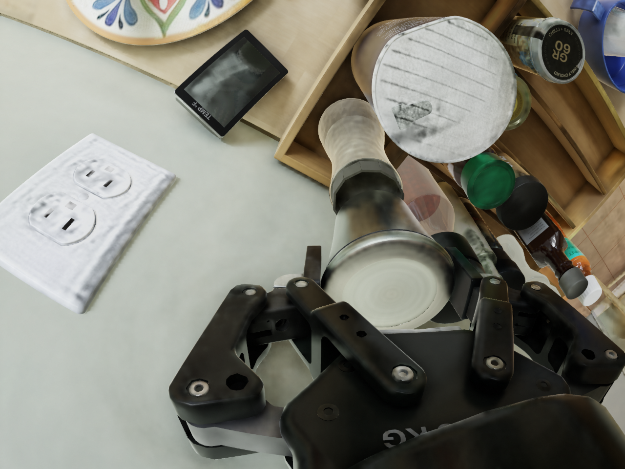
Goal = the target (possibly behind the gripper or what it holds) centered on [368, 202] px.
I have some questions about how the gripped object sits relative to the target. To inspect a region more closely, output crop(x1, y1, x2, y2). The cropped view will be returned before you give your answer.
crop(260, 140, 460, 340)
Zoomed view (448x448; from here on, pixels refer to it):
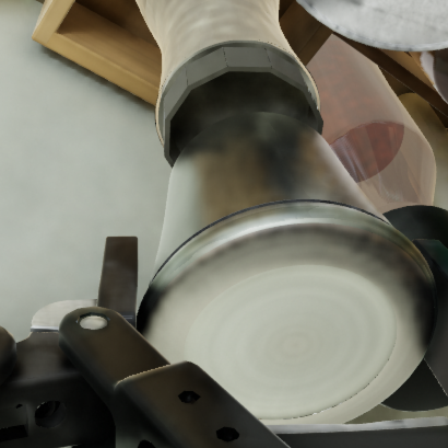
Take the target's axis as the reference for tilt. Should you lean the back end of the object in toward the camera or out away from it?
away
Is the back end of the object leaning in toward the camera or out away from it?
toward
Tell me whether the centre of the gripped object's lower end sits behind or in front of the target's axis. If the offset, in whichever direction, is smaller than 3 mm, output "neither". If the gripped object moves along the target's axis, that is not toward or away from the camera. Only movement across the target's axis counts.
Behind
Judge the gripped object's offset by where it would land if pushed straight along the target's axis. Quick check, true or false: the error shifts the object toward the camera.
False
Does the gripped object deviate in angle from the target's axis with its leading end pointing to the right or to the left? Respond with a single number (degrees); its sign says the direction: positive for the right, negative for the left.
-1
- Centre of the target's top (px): (243, 139)
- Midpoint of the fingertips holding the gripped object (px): (270, 266)
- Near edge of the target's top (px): (227, 66)
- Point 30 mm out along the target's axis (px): (258, 205)
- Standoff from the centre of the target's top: 4 mm
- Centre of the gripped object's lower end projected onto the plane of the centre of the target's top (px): (252, 181)
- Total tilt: 3°
